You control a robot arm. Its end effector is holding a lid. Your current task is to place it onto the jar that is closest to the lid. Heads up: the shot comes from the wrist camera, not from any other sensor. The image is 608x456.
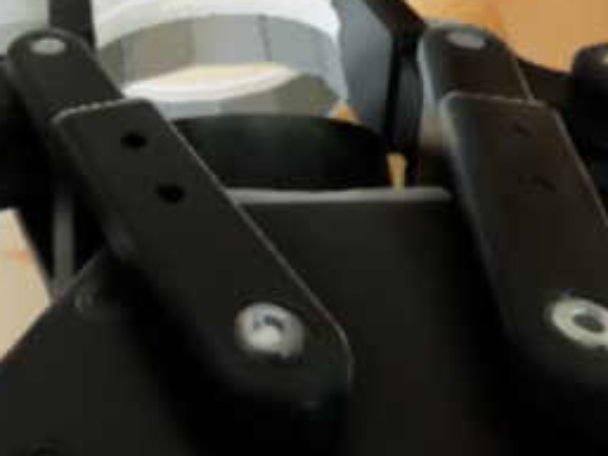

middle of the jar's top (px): (214, 113)
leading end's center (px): (225, 157)
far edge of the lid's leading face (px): (230, 190)
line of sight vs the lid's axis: 76.5 degrees
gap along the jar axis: 7.8 mm
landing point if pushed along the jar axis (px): (218, 111)
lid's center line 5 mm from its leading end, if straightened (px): (230, 188)
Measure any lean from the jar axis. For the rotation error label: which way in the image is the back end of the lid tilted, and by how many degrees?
Left, 1.8°
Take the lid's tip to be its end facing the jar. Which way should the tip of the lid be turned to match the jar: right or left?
Left
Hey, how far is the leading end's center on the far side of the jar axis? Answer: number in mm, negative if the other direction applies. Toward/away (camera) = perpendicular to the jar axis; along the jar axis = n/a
-0.6
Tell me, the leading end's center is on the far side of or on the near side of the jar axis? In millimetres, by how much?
near side, 0.6 mm
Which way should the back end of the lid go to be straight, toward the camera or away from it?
Toward the camera, by 3.0°.
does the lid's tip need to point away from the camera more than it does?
yes
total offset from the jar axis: 0.9 mm
